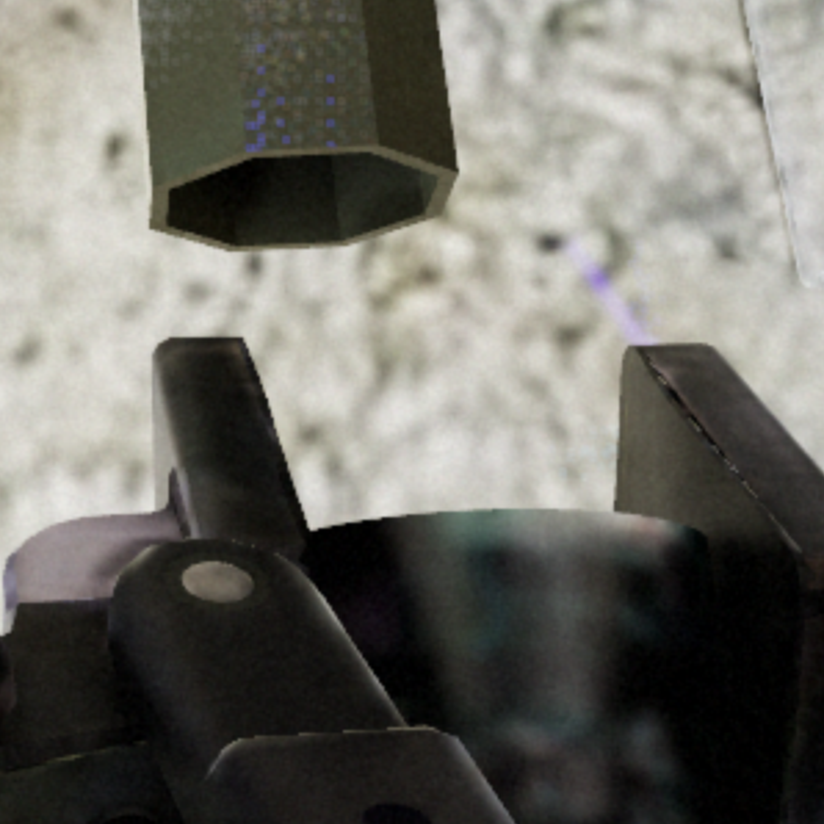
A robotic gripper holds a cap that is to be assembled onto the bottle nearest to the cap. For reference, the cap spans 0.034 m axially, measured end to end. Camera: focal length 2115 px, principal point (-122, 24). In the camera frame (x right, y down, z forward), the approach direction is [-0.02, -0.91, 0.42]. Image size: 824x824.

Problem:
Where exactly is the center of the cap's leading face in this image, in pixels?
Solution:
(478, 554)
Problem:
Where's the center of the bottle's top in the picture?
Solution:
(299, 202)
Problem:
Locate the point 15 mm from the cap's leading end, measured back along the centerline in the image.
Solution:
(502, 778)
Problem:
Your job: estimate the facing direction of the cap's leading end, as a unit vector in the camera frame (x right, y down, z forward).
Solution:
[0.01, -0.91, 0.42]
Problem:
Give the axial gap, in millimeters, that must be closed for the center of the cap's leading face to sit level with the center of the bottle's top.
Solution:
29.8 mm
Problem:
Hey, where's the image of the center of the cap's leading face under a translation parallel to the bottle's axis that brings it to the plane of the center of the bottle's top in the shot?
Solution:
(426, 161)
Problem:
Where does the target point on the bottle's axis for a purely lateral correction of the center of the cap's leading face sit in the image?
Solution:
(339, 578)
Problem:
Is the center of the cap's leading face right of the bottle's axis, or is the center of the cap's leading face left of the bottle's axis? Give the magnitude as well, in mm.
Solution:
right, 10.0 mm
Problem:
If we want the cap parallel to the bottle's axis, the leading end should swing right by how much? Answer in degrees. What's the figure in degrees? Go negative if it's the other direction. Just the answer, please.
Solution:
-1
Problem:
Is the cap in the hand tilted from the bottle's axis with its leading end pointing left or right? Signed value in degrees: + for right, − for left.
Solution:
1
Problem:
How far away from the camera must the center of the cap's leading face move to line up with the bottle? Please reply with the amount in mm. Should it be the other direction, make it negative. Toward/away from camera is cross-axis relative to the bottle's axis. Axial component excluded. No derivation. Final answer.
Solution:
6.4
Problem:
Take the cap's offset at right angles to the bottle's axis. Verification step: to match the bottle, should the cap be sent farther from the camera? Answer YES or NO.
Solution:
YES
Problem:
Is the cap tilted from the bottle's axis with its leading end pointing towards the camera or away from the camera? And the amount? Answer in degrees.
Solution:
0 degrees
